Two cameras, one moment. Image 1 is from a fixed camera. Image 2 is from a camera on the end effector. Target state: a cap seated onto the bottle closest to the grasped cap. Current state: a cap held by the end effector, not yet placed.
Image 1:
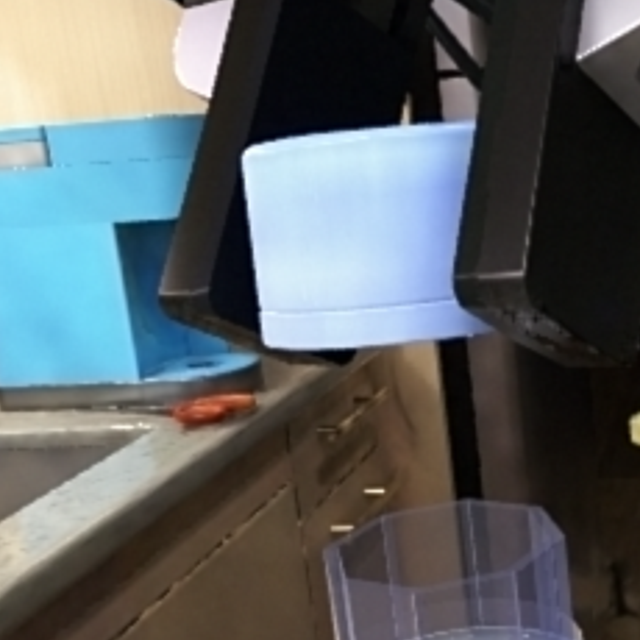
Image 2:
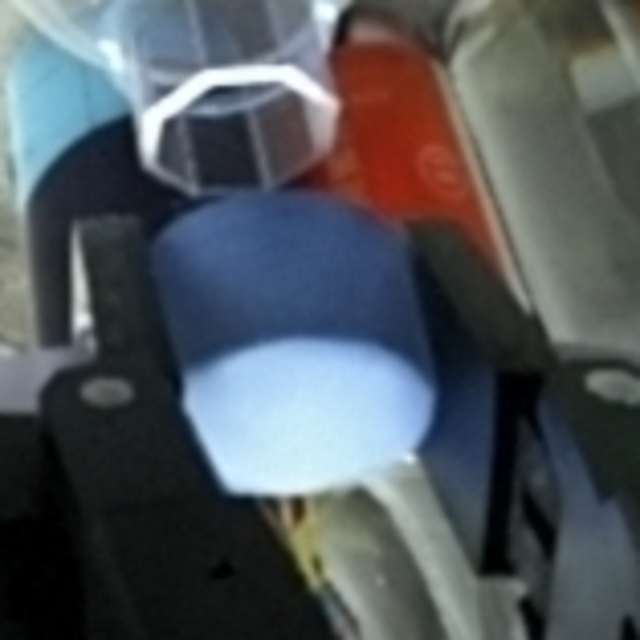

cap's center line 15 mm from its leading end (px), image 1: [403, 172]
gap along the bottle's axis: 22.3 mm
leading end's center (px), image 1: [422, 324]
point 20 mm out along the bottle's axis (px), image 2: [269, 270]

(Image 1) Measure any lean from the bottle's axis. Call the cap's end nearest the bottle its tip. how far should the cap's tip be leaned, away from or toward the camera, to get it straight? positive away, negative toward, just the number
+5°

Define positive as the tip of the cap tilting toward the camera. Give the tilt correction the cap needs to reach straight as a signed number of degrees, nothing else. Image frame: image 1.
-5
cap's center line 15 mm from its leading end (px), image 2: [288, 393]
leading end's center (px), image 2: [269, 279]
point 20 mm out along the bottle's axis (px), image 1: [420, 350]
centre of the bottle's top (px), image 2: [239, 135]
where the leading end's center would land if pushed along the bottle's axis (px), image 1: [446, 535]
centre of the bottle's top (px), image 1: [443, 542]
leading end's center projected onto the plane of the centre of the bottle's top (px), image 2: [235, 127]

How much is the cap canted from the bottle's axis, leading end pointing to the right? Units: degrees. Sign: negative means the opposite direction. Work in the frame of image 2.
+2

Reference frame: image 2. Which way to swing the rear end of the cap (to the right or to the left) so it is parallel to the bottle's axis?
right

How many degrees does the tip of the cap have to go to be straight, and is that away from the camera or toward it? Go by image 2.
4°, toward the camera

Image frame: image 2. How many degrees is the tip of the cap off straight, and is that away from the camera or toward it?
4°, away from the camera
